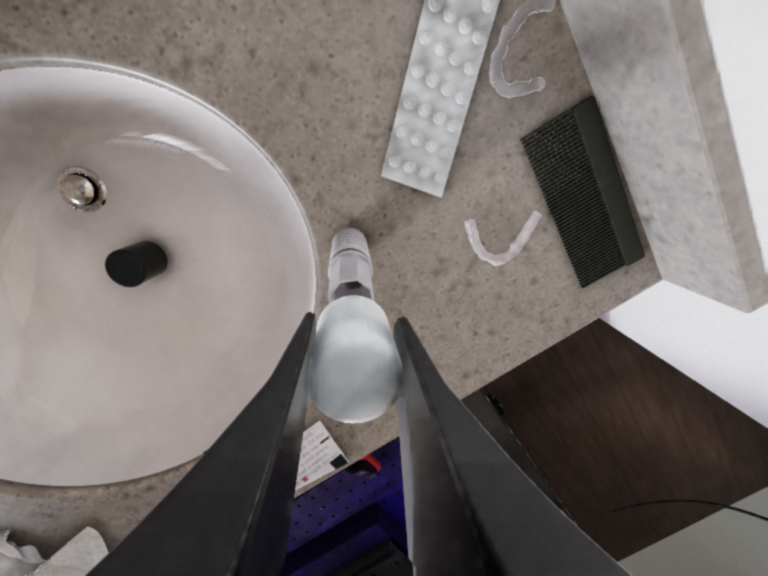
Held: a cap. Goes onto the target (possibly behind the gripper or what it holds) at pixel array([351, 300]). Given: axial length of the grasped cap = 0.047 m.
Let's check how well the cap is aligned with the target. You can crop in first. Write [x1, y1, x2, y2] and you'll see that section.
[240, 210, 480, 450]
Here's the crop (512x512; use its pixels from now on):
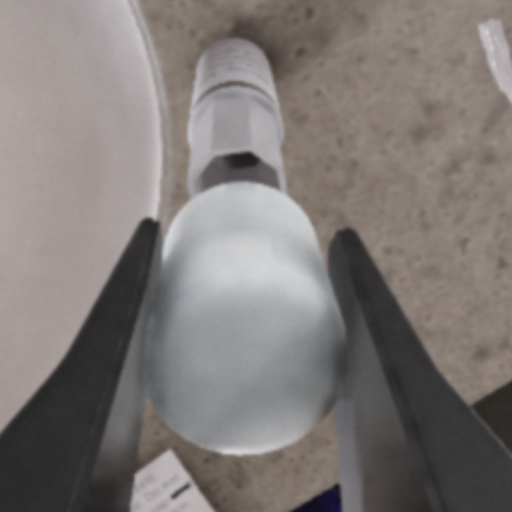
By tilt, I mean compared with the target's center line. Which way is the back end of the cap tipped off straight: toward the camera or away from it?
The back end is tipped toward the camera.
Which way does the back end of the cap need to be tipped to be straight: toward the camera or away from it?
The back end needs to be tipped away from the camera.
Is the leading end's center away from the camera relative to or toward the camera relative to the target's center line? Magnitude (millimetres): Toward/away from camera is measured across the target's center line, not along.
Toward, 1 mm
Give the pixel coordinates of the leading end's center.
(241, 250)
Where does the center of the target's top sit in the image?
(238, 193)
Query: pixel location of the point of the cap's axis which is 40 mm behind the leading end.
(245, 347)
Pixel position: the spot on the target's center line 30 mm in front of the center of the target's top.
(240, 249)
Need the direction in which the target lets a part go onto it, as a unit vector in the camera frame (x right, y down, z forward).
[-0.10, -0.35, 0.93]
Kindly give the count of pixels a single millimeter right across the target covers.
4.2
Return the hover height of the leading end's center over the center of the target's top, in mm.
32 mm
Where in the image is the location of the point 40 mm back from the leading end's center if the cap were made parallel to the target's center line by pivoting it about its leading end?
(246, 370)
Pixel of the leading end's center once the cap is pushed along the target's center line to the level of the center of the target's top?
(238, 189)
